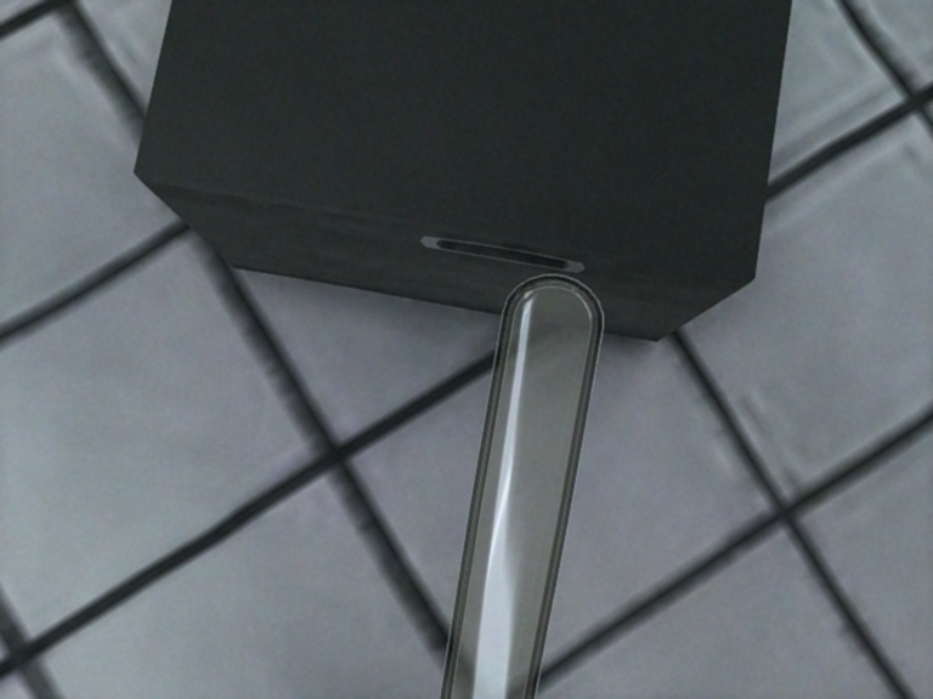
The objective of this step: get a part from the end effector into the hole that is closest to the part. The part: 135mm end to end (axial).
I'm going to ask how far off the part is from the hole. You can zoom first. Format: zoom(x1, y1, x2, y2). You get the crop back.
zoom(370, 169, 900, 699)
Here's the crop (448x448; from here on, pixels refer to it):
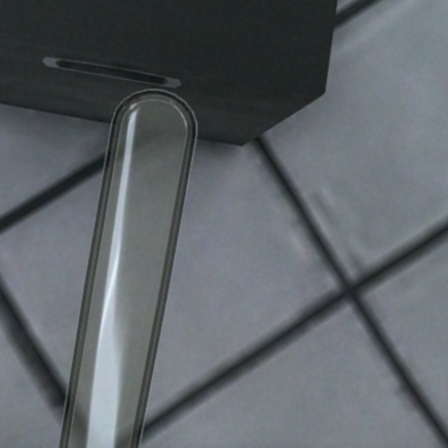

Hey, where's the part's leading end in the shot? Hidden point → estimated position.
[160, 90]

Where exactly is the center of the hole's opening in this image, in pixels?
[111, 72]

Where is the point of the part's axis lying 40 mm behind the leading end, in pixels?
[106, 407]

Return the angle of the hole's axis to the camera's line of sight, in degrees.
77 degrees

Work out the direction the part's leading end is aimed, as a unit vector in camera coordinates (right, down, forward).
[0.16, -0.98, -0.06]

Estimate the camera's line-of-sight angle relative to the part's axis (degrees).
88 degrees

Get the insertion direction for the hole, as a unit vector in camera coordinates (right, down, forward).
[0.17, -0.98, 0.13]

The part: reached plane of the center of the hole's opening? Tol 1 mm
yes

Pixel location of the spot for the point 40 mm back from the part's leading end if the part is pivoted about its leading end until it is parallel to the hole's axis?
[106, 425]

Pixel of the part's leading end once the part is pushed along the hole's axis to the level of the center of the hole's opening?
[161, 86]

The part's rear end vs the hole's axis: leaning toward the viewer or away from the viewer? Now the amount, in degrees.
away, 11 degrees

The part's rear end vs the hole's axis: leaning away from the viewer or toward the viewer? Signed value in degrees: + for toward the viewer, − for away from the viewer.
-11

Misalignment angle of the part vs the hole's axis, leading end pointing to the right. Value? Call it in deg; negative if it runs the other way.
0

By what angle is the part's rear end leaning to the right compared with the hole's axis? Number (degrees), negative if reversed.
0

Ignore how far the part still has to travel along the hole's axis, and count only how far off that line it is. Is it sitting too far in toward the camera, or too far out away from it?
Too far out away from it

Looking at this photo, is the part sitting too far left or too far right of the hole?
It's sitting too far right.

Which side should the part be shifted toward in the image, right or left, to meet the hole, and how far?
Left, 6 mm
